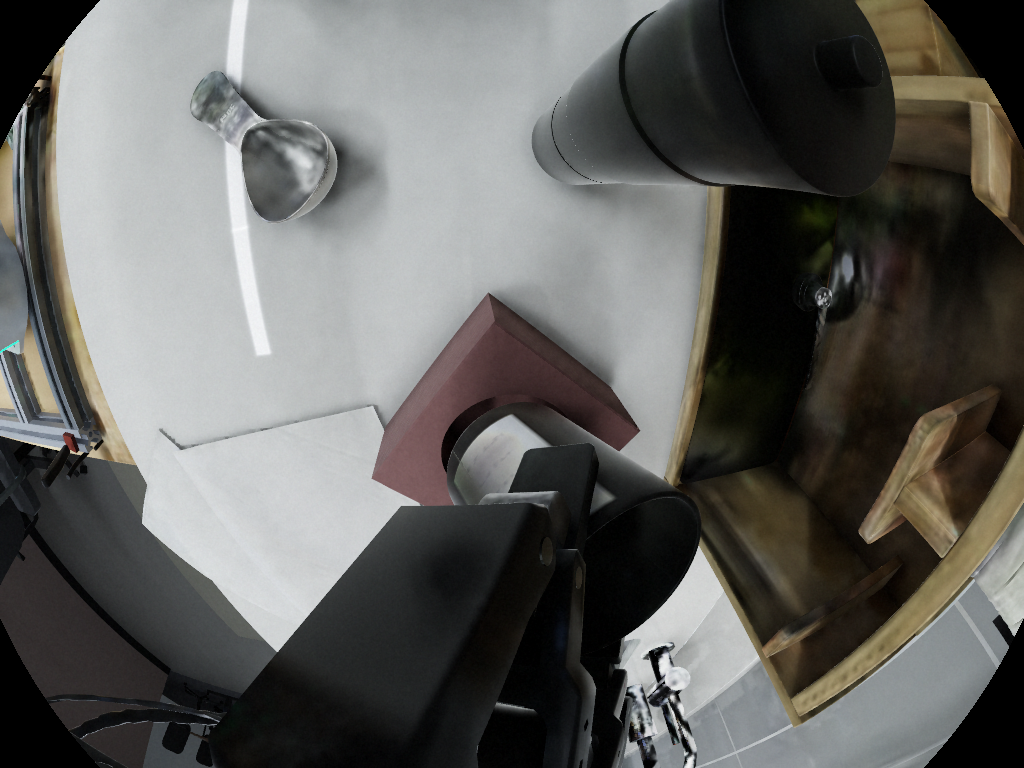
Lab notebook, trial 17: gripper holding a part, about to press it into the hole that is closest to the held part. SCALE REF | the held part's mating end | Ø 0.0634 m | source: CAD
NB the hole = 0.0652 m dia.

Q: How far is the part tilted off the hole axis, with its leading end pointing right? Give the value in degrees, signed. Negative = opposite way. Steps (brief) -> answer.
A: Leading end at (512, 465)
50 mm back along its center line: (568, 527)
If it were straight, that would be at (528, 553)
The difference has a component of 44.4 px right
At about 2.82 px/mm, that's 44.4 / 2.82 = 15.7 mm
Its tail end leans asin(15.7 / 50) = 18° that way, so its leading end points left
=> -18
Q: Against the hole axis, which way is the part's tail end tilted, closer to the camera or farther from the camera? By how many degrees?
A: Closer, 8 degrees
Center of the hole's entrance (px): (509, 454)
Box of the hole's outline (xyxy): [441, 394, 576, 502]
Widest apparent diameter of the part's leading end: 135 px
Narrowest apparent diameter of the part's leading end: 109 px
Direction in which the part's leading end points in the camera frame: [-0.40, -0.27, 0.88]
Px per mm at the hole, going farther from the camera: 1.6
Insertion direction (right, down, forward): [-0.11, -0.46, 0.88]
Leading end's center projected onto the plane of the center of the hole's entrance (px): (509, 452)
